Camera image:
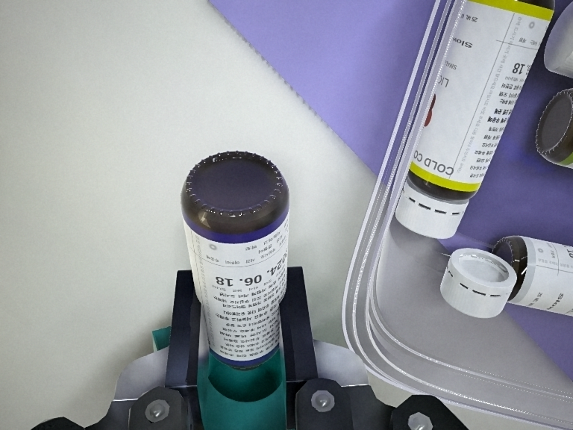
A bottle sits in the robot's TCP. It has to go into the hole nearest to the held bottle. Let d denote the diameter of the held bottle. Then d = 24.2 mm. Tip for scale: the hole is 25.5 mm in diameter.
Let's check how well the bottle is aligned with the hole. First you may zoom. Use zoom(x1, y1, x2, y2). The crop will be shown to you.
zoom(90, 90, 430, 430)
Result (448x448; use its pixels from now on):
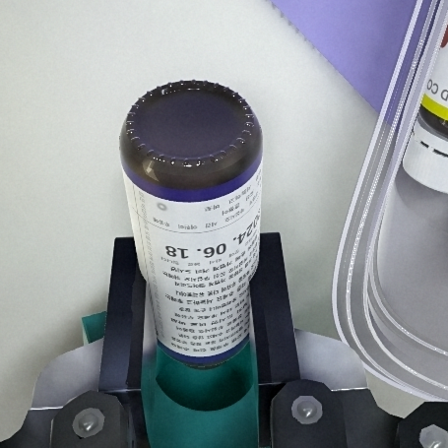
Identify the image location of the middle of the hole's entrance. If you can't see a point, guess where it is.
(205, 359)
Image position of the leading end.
(204, 338)
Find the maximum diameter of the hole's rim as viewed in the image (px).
106 px
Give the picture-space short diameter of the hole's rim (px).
98 px
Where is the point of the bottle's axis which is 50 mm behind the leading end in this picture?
(195, 199)
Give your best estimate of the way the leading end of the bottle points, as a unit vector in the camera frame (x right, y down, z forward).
[-0.02, 0.69, 0.72]
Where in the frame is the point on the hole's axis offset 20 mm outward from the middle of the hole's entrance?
(213, 315)
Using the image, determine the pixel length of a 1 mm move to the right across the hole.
4.2
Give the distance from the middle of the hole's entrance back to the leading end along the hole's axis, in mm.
5 mm
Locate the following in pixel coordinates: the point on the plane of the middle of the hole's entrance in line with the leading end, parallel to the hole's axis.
(202, 349)
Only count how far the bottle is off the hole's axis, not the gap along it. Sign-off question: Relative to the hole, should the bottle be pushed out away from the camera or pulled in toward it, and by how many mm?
In toward the camera, 2 mm
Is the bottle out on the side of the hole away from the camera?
Yes
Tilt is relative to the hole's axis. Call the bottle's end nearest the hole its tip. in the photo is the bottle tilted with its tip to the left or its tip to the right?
right
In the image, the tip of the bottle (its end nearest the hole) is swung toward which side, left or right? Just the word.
right
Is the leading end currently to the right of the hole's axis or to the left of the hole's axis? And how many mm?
left, 1 mm
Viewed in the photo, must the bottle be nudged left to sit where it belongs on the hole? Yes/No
No
